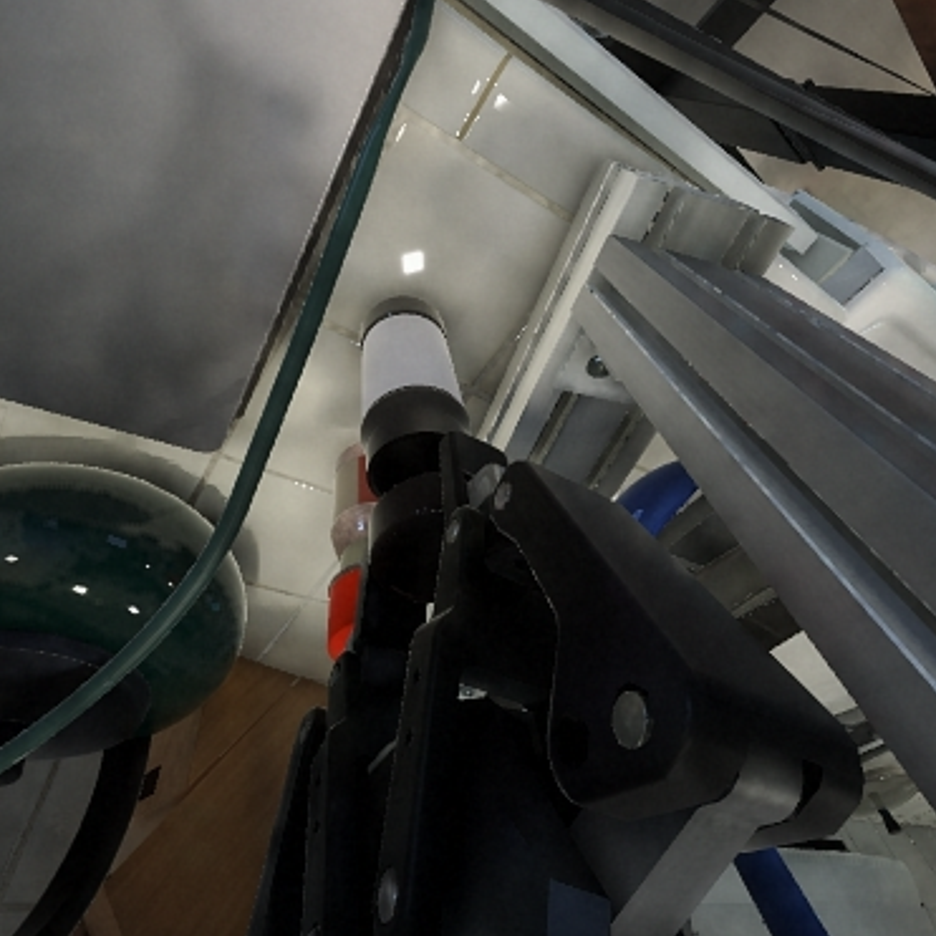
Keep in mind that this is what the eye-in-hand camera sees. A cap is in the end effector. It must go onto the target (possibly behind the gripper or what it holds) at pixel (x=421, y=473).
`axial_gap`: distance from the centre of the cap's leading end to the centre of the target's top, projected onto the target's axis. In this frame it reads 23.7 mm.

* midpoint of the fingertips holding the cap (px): [430, 496]
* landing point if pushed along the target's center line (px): [430, 468]
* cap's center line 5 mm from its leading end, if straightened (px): [441, 535]
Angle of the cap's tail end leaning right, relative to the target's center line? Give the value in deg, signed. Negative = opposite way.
-0.3
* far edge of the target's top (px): [427, 510]
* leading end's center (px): [439, 522]
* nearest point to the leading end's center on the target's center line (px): [429, 527]
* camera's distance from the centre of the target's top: 18.7 cm
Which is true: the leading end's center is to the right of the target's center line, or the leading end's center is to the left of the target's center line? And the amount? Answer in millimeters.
right, 3.4 mm
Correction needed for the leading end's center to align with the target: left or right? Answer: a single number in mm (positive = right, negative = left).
-3.4
